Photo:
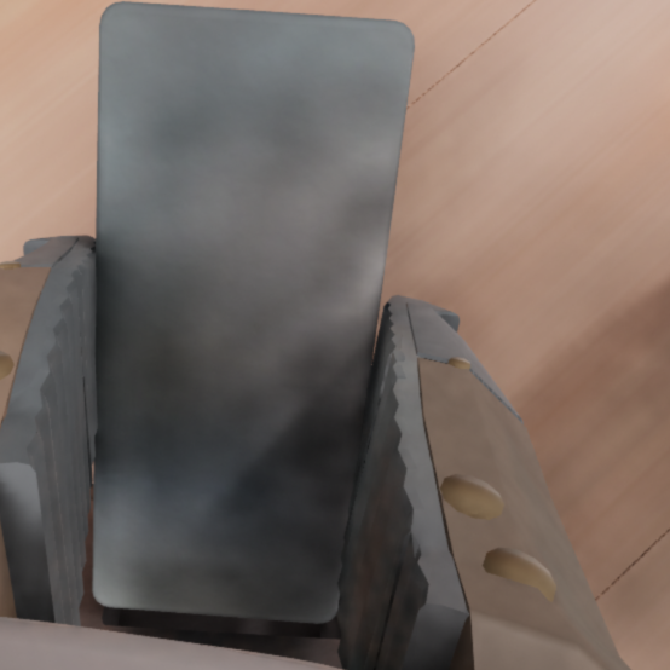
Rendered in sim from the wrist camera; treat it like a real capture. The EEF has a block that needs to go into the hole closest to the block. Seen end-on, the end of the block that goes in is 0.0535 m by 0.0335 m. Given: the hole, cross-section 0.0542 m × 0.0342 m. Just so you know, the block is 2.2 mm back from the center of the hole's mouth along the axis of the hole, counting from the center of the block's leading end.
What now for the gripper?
Tilt the block's back end 5° nearer to the camera, pivoting on its leading end. Shift the block 2 mm to the right and 1 mm further from the camera. Then guide it straight in.
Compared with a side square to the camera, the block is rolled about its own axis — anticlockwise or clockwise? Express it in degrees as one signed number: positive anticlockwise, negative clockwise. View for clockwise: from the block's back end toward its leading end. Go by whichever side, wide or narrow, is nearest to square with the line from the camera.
1
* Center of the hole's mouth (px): (225, 575)
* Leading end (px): (216, 569)
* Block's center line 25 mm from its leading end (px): (223, 476)
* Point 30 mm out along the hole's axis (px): (234, 471)
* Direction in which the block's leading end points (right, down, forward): [-0.07, 0.95, 0.31]
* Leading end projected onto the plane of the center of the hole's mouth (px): (216, 576)
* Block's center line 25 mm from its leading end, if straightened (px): (223, 482)
